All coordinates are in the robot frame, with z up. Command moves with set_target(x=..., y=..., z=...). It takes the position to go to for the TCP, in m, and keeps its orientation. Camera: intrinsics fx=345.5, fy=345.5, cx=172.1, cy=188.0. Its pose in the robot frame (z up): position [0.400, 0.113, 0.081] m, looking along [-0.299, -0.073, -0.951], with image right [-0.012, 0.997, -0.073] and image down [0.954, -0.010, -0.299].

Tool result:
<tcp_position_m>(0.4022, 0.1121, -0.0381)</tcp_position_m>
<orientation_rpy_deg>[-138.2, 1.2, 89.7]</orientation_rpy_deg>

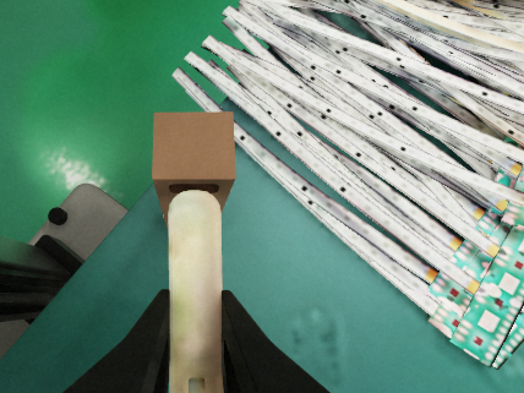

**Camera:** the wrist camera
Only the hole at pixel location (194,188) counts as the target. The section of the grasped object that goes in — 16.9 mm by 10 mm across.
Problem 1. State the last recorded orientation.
[-138.2, 1.2, 89.7]
